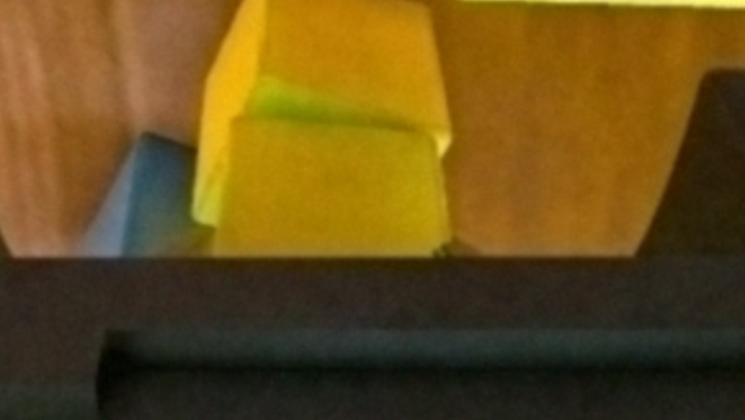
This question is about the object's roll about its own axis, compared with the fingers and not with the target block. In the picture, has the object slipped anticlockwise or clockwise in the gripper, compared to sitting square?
clockwise
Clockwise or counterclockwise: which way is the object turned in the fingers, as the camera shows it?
clockwise
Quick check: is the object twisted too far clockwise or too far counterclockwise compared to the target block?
counterclockwise
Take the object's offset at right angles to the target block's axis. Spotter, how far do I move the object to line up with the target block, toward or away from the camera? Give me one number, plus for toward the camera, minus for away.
+2.6 mm
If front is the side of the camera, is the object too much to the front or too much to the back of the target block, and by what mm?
Too much to the back, 2.6 mm.
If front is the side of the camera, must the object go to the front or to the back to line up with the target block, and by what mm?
To the front, 2.6 mm.
